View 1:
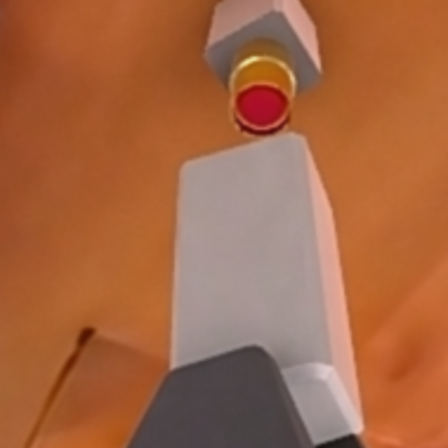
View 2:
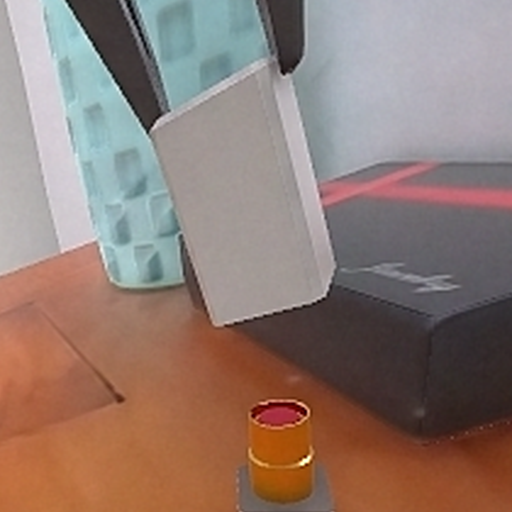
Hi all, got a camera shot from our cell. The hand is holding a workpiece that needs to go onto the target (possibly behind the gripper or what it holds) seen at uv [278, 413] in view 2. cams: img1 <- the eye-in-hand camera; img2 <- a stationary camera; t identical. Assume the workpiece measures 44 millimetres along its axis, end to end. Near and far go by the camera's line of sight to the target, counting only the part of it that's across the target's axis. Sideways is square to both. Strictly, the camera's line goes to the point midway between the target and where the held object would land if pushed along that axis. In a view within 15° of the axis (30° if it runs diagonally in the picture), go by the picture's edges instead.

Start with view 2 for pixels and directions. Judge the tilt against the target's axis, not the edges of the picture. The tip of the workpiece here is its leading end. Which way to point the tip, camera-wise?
Away from the camera.
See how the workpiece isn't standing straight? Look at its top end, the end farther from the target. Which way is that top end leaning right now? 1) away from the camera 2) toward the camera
1
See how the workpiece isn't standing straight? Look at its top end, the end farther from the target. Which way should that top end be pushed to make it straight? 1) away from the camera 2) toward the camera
2
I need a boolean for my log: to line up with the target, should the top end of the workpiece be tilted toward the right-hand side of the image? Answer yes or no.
yes
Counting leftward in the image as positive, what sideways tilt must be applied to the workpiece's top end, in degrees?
-11°
